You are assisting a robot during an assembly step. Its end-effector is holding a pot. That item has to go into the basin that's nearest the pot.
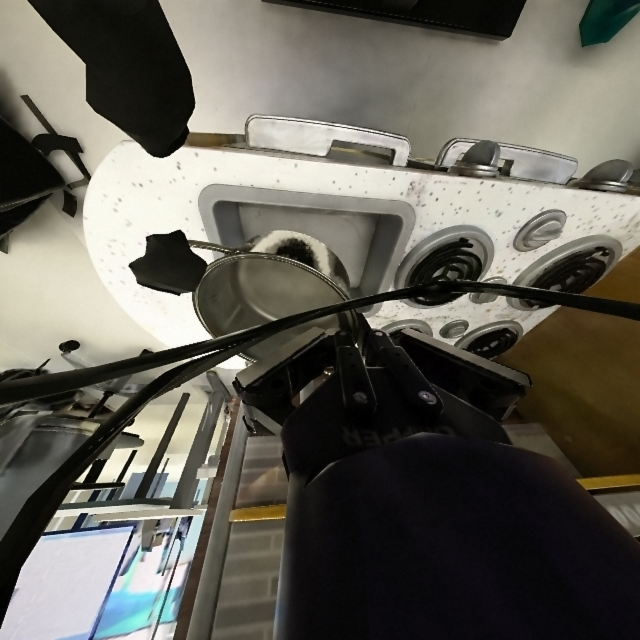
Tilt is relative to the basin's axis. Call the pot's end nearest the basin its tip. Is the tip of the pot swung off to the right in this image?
Yes.

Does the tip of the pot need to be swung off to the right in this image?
No.

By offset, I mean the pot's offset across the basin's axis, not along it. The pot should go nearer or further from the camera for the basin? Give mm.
Further, 24.7 mm.

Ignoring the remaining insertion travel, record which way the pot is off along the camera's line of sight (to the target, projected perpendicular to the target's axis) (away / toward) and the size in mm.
Toward, 24.7 mm

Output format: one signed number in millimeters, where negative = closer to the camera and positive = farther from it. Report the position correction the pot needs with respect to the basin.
24.7

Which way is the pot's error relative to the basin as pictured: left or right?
Left

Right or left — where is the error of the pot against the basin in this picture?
Left
